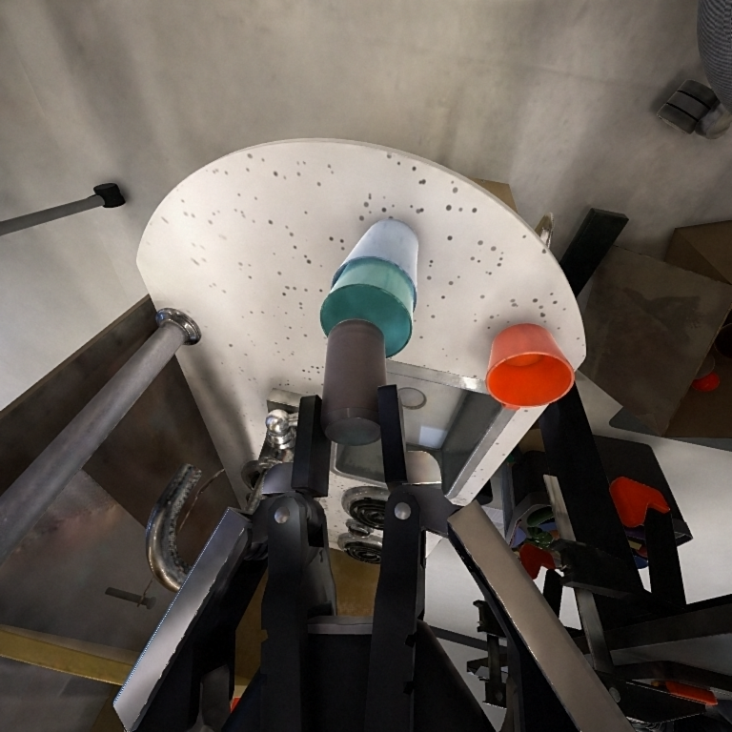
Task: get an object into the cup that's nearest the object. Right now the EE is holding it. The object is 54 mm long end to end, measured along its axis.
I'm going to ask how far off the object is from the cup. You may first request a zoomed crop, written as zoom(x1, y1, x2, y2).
zoom(210, 250, 480, 520)
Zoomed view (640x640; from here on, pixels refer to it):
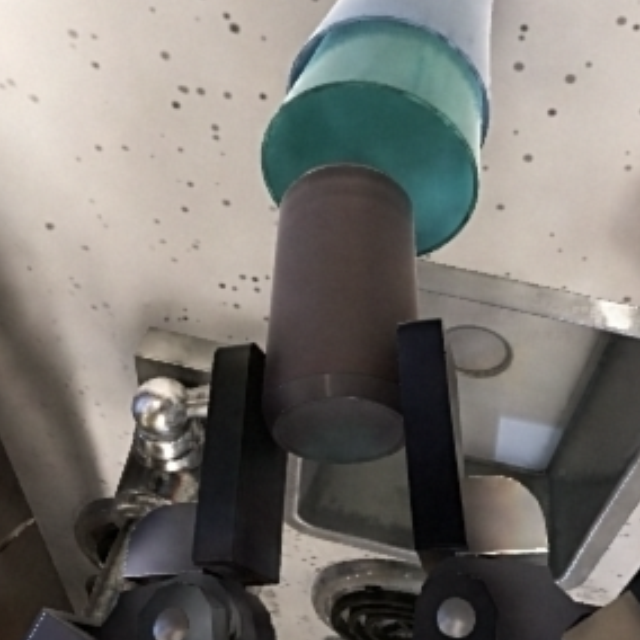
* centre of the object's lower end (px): (346, 202)
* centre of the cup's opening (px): (367, 178)
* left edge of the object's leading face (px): (288, 191)
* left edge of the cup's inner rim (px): (266, 143)
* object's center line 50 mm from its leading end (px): (342, 413)
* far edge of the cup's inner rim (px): (342, 249)
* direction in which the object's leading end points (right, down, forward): [0.00, -0.78, 0.63]
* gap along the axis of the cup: 7.9 mm
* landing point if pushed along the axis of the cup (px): (354, 179)

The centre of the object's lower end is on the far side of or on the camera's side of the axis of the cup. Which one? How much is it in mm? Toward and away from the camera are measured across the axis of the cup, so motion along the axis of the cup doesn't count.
far side, 1.4 mm

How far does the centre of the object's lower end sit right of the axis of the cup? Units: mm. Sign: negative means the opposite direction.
-2.5

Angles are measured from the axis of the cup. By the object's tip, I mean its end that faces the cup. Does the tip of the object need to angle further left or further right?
Further right

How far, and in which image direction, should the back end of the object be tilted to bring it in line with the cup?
13° to the left

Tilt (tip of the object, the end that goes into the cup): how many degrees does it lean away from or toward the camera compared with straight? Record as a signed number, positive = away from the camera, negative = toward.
-3°

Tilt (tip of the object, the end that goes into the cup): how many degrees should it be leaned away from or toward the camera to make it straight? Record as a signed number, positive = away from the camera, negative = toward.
3°
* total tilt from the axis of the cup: 13 degrees
